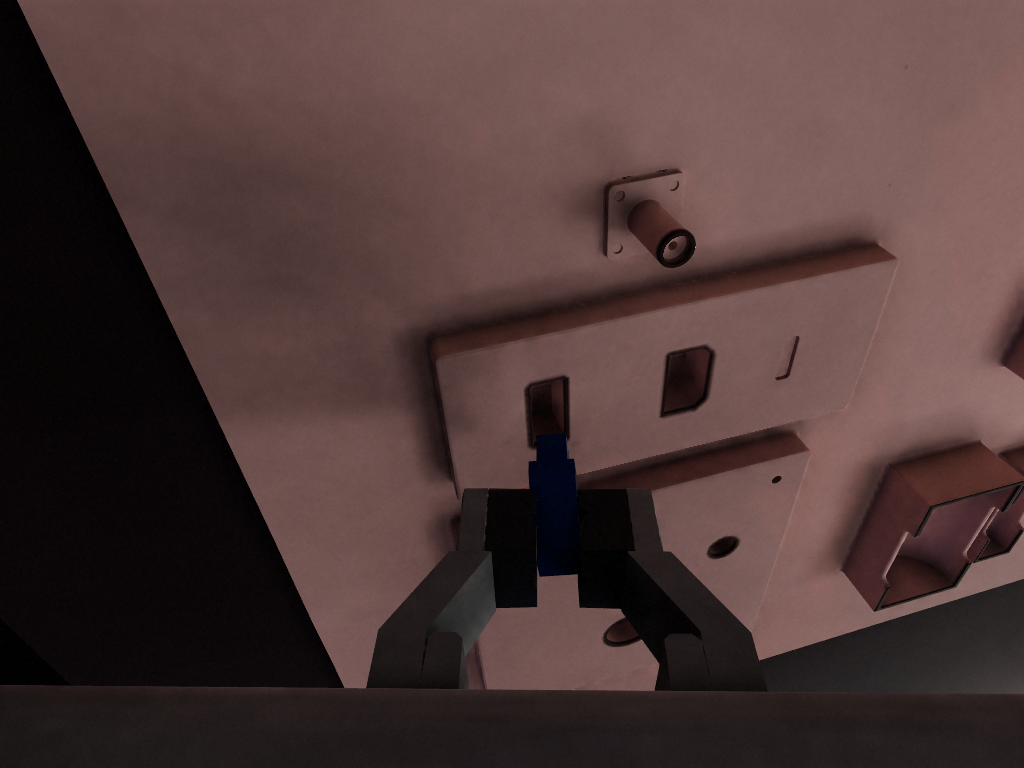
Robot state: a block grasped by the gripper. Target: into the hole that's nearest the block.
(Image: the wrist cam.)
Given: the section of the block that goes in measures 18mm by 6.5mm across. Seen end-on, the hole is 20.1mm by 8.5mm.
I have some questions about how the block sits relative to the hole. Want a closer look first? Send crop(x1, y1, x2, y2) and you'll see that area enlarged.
crop(400, 320, 700, 620)
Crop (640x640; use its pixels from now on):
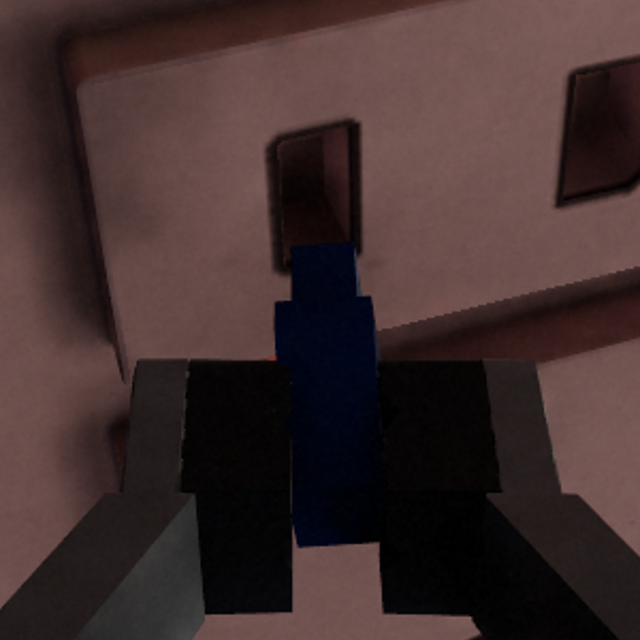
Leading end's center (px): (333, 303)
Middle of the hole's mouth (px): (317, 200)
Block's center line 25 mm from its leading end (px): (340, 507)
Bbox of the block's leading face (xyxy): [290, 240, 372, 360]
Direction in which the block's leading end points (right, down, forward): [0.02, -0.66, 0.75]
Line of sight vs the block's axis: 48 degrees
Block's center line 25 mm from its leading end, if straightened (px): (417, 496)
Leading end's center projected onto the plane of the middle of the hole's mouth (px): (282, 187)
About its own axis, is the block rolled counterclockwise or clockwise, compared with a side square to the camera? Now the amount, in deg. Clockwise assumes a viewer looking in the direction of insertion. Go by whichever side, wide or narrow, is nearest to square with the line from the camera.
Counterclockwise, 6 degrees
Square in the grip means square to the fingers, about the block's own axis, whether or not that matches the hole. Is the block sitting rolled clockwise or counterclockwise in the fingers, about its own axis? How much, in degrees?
Counterclockwise, 7 degrees
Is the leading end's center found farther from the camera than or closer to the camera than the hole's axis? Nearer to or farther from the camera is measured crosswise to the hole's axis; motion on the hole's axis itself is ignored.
Closer
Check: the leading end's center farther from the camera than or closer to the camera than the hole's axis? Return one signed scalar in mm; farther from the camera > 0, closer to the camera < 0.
-4.2
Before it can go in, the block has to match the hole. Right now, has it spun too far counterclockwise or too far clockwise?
counterclockwise
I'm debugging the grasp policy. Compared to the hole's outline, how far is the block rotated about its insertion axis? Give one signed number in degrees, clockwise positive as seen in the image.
-6°
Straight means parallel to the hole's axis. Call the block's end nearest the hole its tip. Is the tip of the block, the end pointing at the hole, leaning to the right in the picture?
Yes
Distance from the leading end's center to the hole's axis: 5.2 mm
